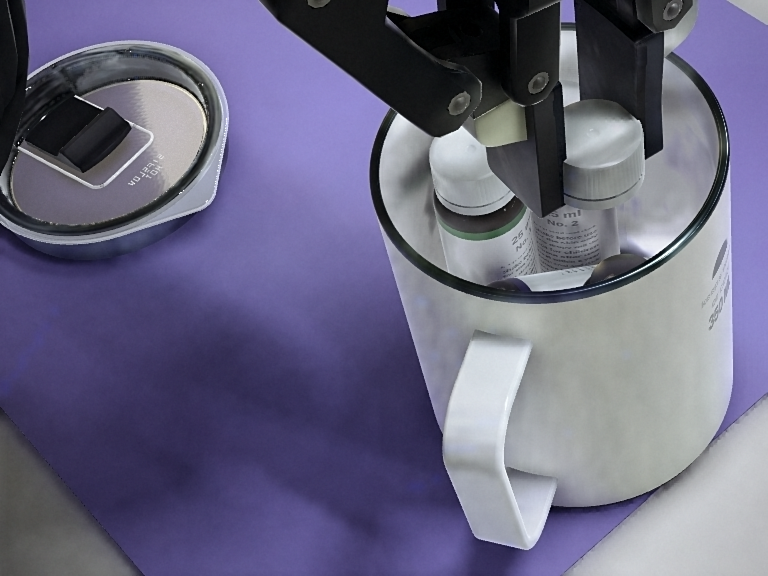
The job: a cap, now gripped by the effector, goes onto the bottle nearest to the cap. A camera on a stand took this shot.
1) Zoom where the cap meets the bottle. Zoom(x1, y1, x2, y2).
zoom(480, 100, 730, 350)
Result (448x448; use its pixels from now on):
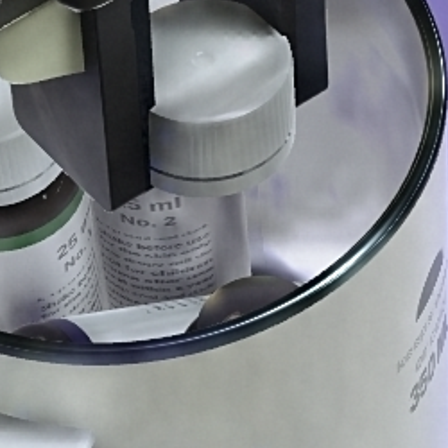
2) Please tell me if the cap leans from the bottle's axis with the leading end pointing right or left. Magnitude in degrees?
Left, 3 degrees
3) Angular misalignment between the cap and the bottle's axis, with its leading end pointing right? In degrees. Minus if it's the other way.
-3
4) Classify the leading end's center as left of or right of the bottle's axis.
Left
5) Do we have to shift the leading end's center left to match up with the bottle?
No
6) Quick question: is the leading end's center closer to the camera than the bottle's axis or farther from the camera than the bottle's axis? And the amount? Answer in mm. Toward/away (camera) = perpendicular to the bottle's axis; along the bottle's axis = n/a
Farther, 5.9 mm
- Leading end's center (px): (206, 133)
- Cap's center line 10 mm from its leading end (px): (204, 77)
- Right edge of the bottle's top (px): (320, 317)
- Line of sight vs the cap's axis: 42 degrees
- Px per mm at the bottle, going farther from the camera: 6.2
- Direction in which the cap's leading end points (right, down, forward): [0.12, 0.62, 0.77]
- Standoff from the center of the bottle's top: 32.8 mm
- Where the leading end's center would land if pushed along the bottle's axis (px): (224, 291)
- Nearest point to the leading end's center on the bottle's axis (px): (241, 167)
